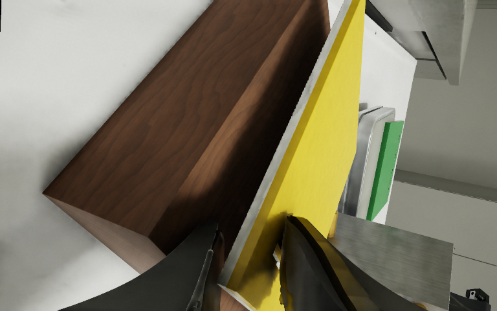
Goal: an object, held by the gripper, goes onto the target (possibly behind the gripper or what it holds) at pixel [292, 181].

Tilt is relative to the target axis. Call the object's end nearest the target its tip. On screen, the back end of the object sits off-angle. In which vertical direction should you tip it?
Up
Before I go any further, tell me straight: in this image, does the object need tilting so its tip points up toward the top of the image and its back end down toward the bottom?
No
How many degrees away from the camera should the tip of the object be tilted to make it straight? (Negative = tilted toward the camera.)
6°
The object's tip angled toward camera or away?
toward
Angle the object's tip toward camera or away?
away
